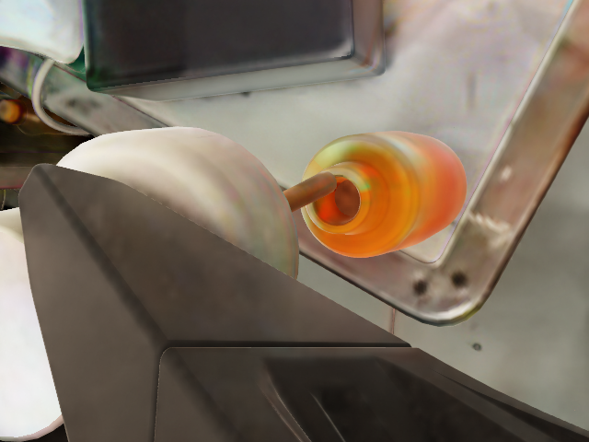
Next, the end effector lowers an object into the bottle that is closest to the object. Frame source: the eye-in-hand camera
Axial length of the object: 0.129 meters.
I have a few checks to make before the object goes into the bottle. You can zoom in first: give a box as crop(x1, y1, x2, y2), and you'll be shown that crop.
crop(270, 100, 420, 250)
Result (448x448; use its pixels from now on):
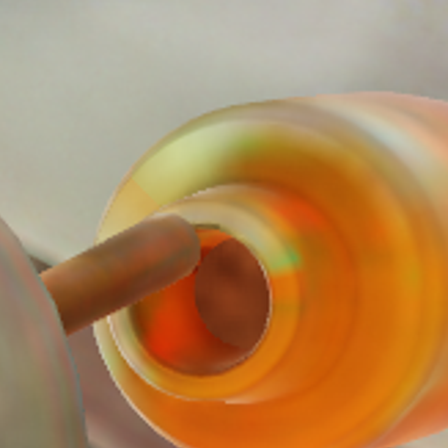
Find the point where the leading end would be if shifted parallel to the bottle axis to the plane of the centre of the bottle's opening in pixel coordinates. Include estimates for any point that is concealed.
(182, 245)
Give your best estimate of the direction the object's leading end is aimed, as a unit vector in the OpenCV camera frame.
[0.31, -0.17, 0.93]
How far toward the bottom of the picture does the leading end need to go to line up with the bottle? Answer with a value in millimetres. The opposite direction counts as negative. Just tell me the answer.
5.7
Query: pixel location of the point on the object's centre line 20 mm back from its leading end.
(109, 272)
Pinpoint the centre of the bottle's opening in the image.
(199, 300)
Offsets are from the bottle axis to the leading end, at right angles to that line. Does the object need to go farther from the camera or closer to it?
Closer to the camera, by 0.9 mm.
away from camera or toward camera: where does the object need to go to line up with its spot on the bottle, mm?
toward camera, 0.9 mm
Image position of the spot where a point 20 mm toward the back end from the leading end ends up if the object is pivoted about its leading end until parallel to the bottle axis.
(87, 254)
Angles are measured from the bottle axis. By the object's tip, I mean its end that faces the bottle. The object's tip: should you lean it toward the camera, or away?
toward
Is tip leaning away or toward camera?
away
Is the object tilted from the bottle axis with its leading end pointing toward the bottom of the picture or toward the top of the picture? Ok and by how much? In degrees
5° up
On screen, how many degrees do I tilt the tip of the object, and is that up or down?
5°, down
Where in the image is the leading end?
(169, 246)
